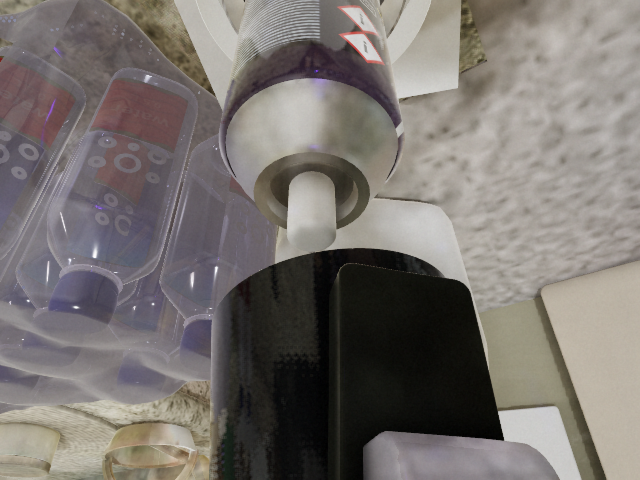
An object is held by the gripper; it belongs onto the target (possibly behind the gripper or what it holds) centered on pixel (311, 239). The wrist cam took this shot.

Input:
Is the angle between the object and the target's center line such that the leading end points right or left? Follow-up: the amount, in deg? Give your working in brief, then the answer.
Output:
Leading end at (333, 322)
10 mm back along its center line: (340, 365)
If it were straight, that would be at (335, 365)
The difference has a component of 5.6 px right
At about 4.88 px/mm, that's 5.6 / 4.88 = 1.1 mm
Its tail end leans asin(1.1 / 10) = 6° that way, so its leading end points left
Answer: 6° left
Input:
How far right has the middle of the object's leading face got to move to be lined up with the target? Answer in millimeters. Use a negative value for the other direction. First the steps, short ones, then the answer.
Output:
Leading end at (333, 322), target at (311, 239)
Gap along the axis ≈ 20.2 mm
Pushed straight on, it lands at (331, 248)
Its miss has a component of 19.8 px right
Scale that way ≈ 4.12 px/mm
Offset = 19.8 / 4.12 = 4.8 mm
Answer: -4.8
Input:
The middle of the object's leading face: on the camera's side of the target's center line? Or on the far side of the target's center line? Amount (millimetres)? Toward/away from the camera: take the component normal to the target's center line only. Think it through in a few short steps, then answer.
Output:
Leading end at (333, 322), target at (311, 239)
Gap along the axis ≈ 20.2 mm
Pushed straight on, it lands at (331, 248)
Its miss has a component of 10.0 px away from the camera
Scale that way ≈ 2.53 px/mm
Offset = 10.0 / 2.53 = 4.0 mm
Answer: 4.0 mm to the far side
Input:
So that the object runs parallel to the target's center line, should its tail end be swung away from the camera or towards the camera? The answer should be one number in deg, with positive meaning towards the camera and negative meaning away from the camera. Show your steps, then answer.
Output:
If it were straight, the object would be seen about 62° from end-on
It's seen about 61° from end-on
Its tail end leans 62 - 61 = 1° towards the camera, so its leading end points away from the camera
Answer: -1
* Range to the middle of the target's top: 11.0 cm
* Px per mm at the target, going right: 4.2
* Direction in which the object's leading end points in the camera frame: [-0.12, -0.77, 0.63]
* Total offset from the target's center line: 6.2 mm
